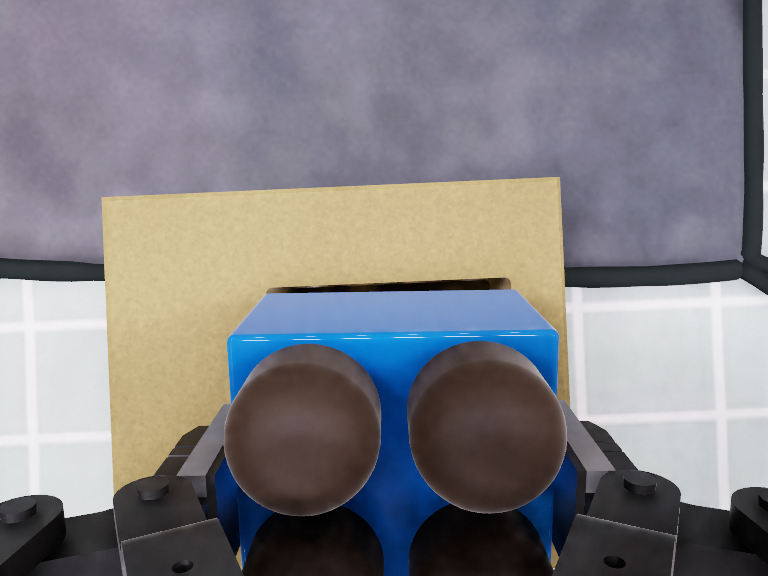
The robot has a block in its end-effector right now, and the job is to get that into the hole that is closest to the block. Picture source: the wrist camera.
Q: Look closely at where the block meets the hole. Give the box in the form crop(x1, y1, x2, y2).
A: crop(170, 166, 580, 576)
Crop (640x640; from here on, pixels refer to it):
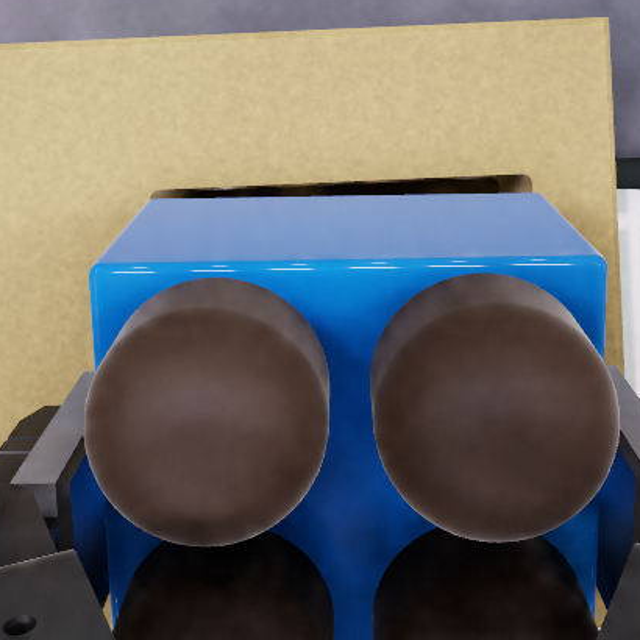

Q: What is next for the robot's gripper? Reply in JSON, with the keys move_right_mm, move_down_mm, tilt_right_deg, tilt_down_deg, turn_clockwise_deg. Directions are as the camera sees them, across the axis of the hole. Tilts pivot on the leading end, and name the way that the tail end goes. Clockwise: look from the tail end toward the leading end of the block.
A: {"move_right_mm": 0.3, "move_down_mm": -0.5, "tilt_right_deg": 0, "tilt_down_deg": -12, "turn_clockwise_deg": -2}
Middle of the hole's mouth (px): (349, 373)
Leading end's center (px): (347, 384)
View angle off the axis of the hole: 10°
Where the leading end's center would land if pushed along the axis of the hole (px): (347, 376)
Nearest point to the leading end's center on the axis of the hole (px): (349, 381)
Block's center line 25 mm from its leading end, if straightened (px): (349, 417)
